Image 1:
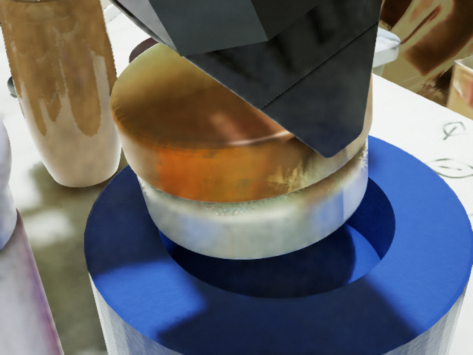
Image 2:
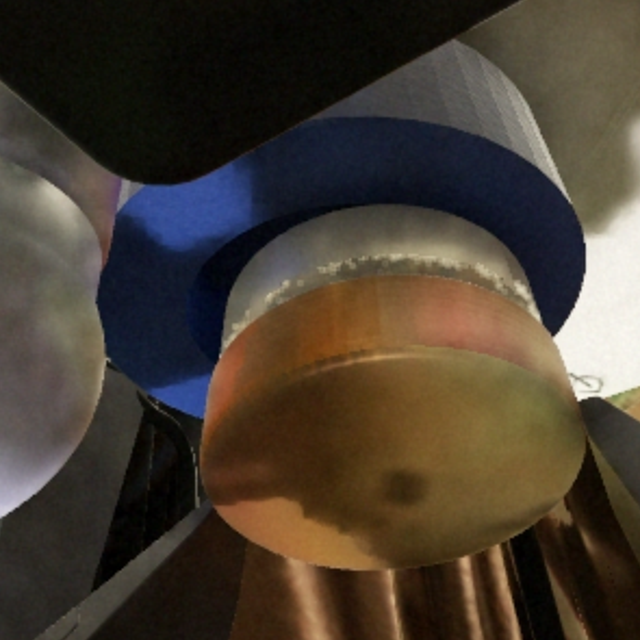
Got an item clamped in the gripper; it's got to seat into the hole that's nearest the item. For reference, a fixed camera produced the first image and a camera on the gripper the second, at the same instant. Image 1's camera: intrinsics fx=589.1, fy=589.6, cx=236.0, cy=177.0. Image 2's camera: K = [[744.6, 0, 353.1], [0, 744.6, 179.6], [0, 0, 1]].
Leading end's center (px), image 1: x=255, y=180
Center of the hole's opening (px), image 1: x=275, y=211
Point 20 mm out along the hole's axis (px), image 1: x=275, y=156
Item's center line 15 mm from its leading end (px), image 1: x=249, y=141
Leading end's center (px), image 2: x=378, y=320
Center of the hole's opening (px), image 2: x=342, y=312
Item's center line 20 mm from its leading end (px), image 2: x=386, y=394
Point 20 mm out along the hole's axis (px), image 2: x=350, y=387
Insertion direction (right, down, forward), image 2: [-0.10, -0.68, 0.73]
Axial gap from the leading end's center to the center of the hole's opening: 0.68 cm
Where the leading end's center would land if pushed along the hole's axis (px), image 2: x=375, y=297
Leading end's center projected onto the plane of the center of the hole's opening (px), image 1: x=255, y=197
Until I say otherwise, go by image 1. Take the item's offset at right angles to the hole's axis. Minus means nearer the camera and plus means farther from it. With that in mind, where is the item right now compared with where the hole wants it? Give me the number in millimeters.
+6.9 mm
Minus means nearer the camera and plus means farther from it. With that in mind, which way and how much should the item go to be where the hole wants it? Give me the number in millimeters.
-6.9 mm
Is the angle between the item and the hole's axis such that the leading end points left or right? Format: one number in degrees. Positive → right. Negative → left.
6.3
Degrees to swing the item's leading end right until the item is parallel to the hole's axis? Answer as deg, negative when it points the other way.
-6.3
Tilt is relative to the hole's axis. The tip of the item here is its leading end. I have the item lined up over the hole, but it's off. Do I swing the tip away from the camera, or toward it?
Toward the camera.
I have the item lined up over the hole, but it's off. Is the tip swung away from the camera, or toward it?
Away from the camera.
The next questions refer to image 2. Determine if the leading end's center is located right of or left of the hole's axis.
Right
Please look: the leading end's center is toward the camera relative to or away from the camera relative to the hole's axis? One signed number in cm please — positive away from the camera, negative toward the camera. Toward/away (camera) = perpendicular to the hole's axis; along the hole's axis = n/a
-0.42
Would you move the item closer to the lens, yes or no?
No
